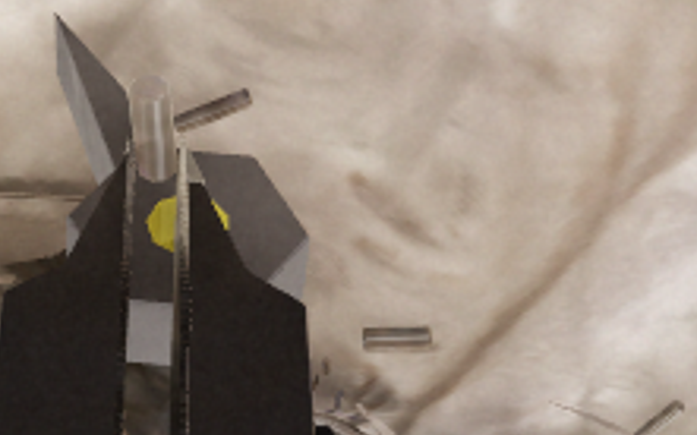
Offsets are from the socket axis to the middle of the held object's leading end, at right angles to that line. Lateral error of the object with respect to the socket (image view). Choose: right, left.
Left
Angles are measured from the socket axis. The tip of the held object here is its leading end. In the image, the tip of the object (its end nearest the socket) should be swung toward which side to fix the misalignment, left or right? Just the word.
left
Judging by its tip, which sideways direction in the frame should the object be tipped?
Left
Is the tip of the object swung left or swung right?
It's swung right.
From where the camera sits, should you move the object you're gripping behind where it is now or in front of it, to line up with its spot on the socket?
Behind
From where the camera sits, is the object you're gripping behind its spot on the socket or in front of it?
In front
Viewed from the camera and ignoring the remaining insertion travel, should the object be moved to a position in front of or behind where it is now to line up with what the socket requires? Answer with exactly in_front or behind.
behind
